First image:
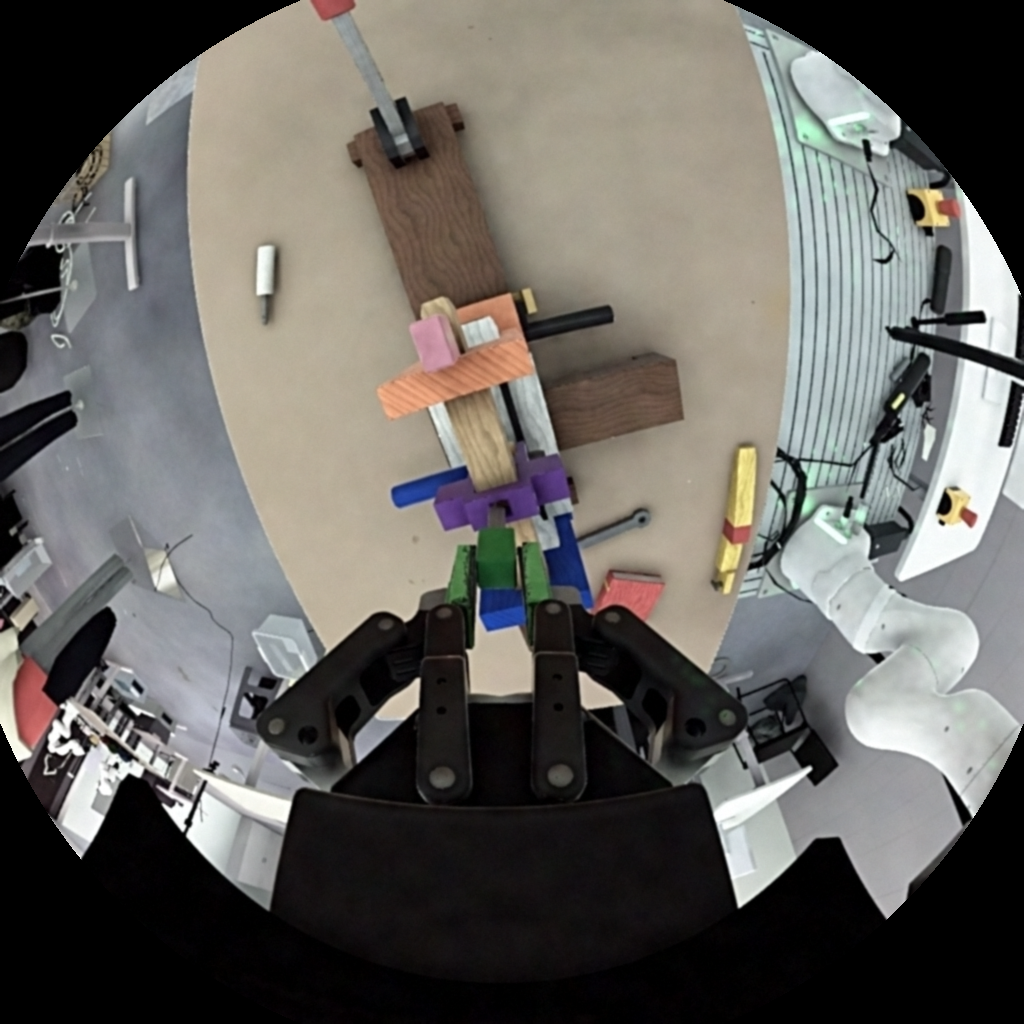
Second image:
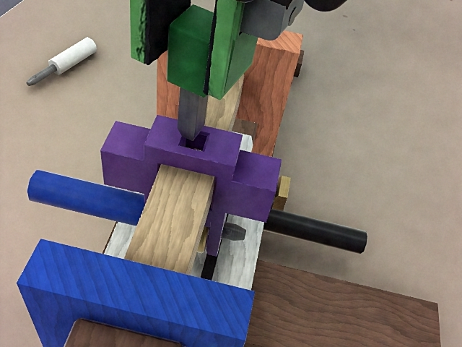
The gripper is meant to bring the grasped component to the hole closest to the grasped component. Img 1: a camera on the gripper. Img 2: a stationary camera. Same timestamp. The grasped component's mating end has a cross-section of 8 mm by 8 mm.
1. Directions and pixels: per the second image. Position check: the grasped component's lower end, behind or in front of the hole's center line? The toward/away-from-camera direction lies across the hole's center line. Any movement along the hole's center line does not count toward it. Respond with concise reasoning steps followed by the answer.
The second image: leading end at (190, 135), hole at (194, 139)
The first image: leading end at (497, 510), hole at (501, 509)
Let g be the gap along the axis, d the offset away from the second image's camera, and s the offset to the right in the second image
s ≈ -1.8 mm
In the second image it looks 1.5 mm out along the axis: 0.69 g + 0.72 d = 1.5
In the first image it looks 0.5 mm out along the axis: 0.49 g - 0.77 d - 0.41 s = 0.5
Solving: g = 1.1 mm, d = 1.0 mm
Answer: Behind
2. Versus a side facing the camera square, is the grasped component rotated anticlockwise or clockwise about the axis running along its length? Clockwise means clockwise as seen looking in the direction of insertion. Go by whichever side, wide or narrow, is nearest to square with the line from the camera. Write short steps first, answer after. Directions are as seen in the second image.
Across its leading end, its midline runs from (183, 132) to (196, 138)
Square to the camera, that would run from (182, 134) to (197, 135)
So it's rolled about 26° clockwise
Answer: Clockwise
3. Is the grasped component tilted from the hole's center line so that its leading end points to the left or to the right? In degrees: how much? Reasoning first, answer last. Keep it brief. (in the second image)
Leading end at (190, 135)
50 mm back along its center line: (200, 26)
If it were straight, that would be at (199, 26)
The difference has a component of 1.2 px to the right
At about 3.15 px/mm, that's 1.2 / 3.15 = 0.4 mm
Its rear end leans asin(0.4 / 50) = 0° that way
Answer: 0°
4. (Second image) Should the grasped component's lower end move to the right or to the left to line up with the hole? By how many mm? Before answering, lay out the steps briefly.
Leading end at (190, 135), hole at (194, 139)
Gap along the axis ≈ 1.1 mm
Pushed straight in, it lands at (189, 137)
Its miss has a component of 4.7 px to the left
Scale that way ≈ 2.54 px/mm
Offset = 4.7 / 2.54 = 1.9 mm
Answer: 1.9 mm right
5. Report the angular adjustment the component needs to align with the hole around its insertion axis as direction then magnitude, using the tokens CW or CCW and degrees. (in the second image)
CCW 16
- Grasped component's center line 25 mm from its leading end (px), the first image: (497, 537)
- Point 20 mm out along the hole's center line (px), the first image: (501, 530)
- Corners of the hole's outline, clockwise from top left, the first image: (489, 504), (507, 499), (512, 514), (495, 519)
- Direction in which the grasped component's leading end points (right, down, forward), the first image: [-0.03, -0.50, 0.87]
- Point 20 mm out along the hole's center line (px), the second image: (198, 101)
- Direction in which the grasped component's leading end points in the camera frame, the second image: [-0.13, 0.64, 0.76]
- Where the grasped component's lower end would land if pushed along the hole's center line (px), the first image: (497, 509)
